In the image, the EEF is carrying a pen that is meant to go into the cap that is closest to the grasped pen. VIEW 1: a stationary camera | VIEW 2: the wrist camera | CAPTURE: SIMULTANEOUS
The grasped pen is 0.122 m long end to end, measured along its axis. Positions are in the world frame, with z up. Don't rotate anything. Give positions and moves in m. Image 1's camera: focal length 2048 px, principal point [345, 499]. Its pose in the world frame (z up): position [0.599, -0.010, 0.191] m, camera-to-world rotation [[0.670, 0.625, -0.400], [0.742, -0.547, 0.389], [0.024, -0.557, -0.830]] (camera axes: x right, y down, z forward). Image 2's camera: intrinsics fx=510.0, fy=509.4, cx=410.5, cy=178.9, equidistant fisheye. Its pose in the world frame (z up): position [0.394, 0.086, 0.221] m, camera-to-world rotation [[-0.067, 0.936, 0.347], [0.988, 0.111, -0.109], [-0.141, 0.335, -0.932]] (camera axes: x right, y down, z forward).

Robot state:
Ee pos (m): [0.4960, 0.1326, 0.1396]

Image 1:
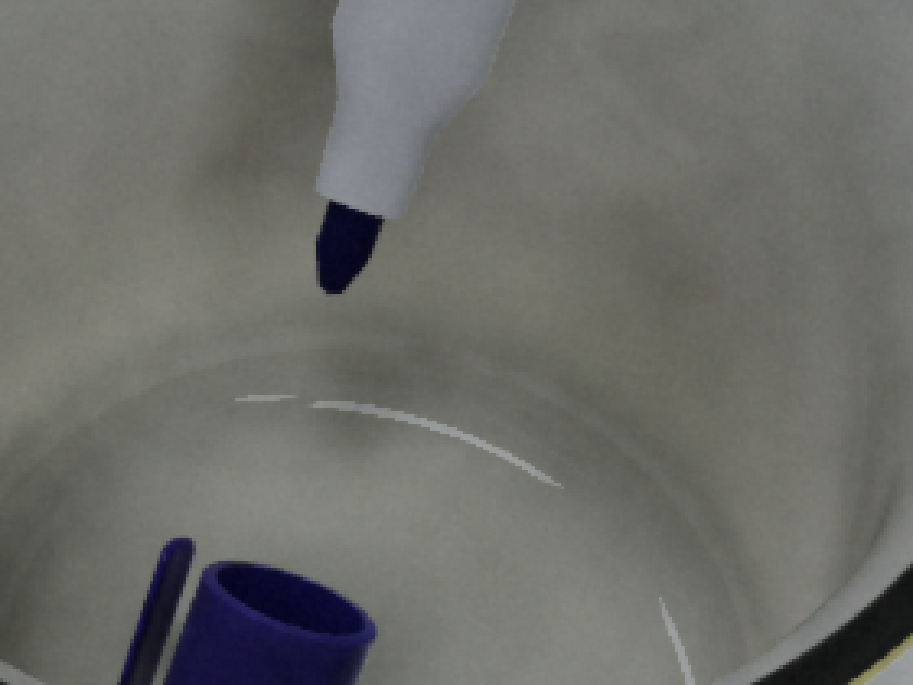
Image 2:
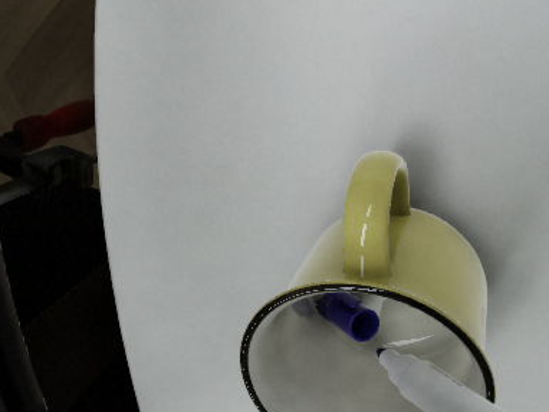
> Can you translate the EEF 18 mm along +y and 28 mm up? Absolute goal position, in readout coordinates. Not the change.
[0.4960, 0.1506, 0.1676]
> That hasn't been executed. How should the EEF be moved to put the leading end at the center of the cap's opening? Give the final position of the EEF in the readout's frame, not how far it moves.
[0.5038, 0.1219, 0.1151]
